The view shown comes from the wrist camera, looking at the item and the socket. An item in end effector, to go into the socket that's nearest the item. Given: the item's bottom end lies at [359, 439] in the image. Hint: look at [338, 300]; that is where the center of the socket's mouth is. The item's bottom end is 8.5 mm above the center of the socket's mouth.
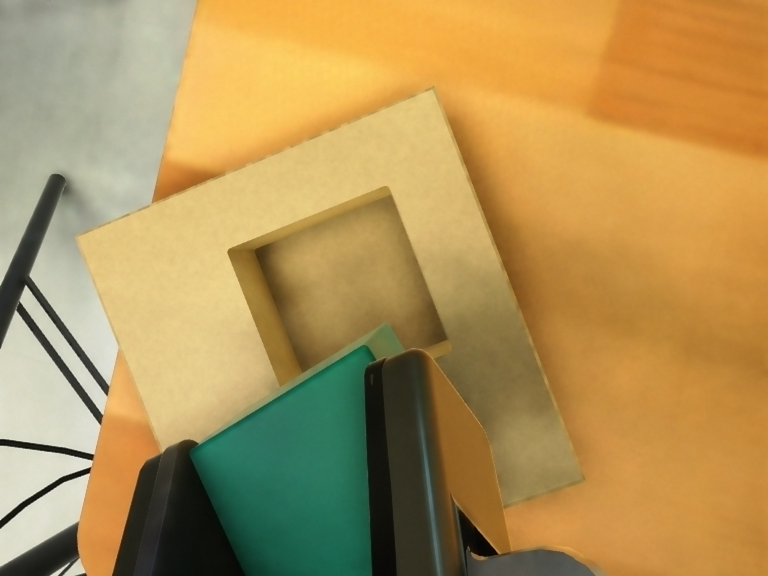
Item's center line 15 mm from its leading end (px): [345, 467]
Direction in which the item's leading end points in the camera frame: [0.10, -0.04, 0.99]
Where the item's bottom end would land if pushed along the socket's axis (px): [365, 426]

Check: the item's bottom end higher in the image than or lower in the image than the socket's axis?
Lower

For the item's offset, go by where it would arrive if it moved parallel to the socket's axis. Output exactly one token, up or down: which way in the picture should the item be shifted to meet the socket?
up

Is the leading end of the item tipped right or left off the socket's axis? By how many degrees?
0 degrees

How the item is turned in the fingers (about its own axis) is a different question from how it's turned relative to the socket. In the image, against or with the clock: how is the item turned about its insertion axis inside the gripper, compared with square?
against the clock

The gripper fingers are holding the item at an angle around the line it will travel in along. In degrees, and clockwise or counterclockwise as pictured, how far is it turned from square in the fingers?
7 degrees, counterclockwise

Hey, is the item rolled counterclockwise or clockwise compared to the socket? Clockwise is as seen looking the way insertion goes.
Counterclockwise
